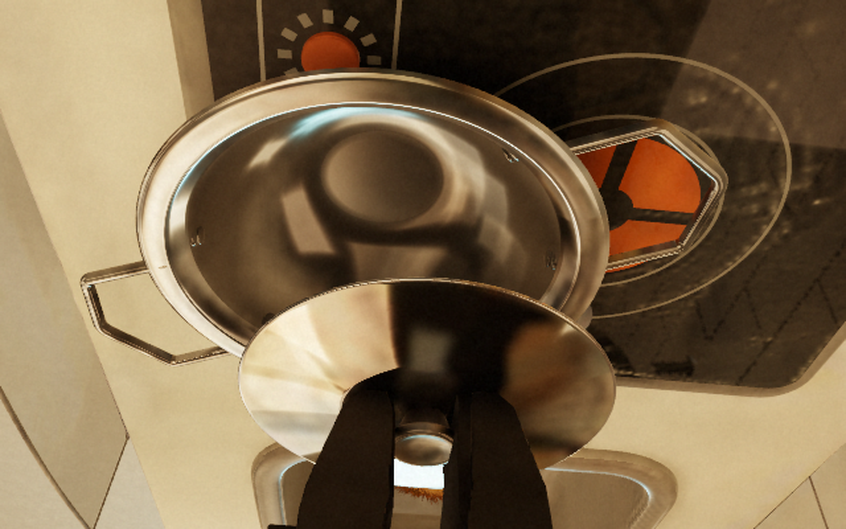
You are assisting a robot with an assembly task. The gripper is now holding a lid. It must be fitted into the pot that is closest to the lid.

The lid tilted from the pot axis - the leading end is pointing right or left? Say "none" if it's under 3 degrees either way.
none

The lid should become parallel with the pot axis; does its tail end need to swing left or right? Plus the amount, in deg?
1 degree right

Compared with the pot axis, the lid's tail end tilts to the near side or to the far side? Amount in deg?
1 degree to the near side

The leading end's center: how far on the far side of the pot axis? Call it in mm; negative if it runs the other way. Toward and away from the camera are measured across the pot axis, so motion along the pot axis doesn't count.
19.2

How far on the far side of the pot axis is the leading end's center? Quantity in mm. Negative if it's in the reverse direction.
19.2

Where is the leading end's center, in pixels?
[425, 399]

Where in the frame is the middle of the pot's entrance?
[375, 269]

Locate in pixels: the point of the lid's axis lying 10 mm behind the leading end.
[423, 439]

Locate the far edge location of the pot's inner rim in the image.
[374, 379]

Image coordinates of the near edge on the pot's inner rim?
[376, 106]

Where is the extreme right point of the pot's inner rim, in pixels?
[573, 279]

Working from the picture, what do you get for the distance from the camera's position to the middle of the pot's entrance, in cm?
16.8 cm

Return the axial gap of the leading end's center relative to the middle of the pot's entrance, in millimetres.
20.9

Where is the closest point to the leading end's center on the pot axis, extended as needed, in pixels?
[368, 346]

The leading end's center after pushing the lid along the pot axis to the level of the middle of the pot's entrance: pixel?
[427, 324]
